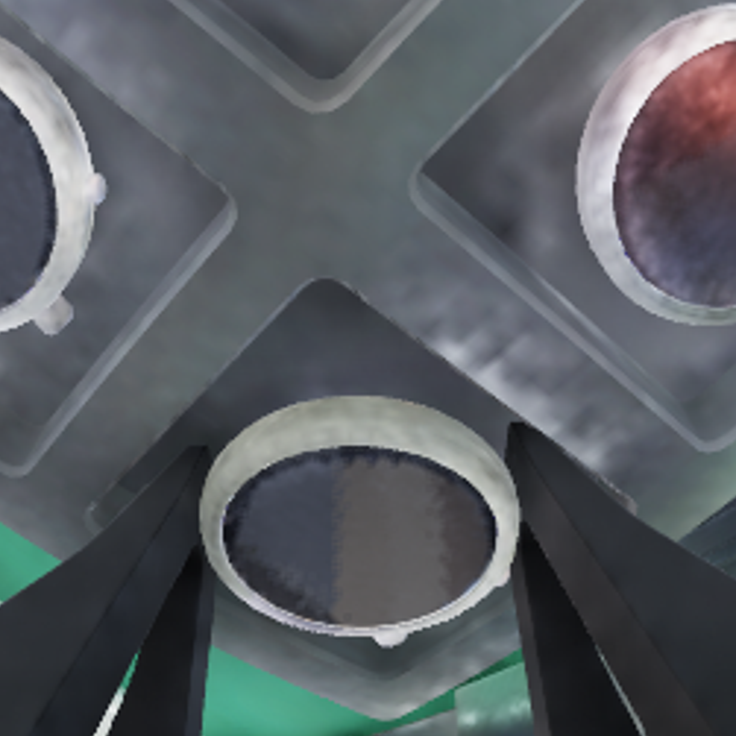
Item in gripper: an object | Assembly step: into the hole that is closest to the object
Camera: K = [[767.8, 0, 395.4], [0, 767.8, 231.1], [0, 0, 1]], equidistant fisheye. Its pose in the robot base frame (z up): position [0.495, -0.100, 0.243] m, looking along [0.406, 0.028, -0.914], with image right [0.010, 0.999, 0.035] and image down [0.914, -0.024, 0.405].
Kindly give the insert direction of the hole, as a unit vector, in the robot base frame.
[0.00, 0.00, -1.00]
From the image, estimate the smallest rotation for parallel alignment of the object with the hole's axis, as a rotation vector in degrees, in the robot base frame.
[-1, 0, 0]
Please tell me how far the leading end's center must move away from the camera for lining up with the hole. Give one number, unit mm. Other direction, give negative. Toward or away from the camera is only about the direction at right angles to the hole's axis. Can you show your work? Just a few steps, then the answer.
Leading end at x=359, y=510, hole at x=358, y=529
Gap along the axis ≈ 0.8 mm
Pushed straight in, it lands at x=359, y=506
Its miss has a component of 23.6 px closer to the camera
Scale that way ≈ 4.62 px/mm
Offset = 23.6 / 4.62 = 5.1 mm
So: 5.1
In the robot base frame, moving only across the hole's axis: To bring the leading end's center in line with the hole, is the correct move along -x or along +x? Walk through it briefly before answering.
Move right ≈ -0.2 mm, along [0.04, 1.00, 0.00]
Move farther from the camera ≈ 5.1 mm, along [1.00, -0.04, 0.00]
x: -0.2 × 0.04 + 5.1 × 1.0 = 5.1 mm
So: +x
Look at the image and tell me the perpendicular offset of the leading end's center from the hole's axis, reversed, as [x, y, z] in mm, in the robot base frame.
[5.1, -0.5, 0.0]
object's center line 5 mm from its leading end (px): x=359, y=534
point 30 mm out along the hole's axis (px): x=358, y=696
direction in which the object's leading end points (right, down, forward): [-0.03, -0.41, 0.91]
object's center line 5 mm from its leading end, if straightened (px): x=359, y=534
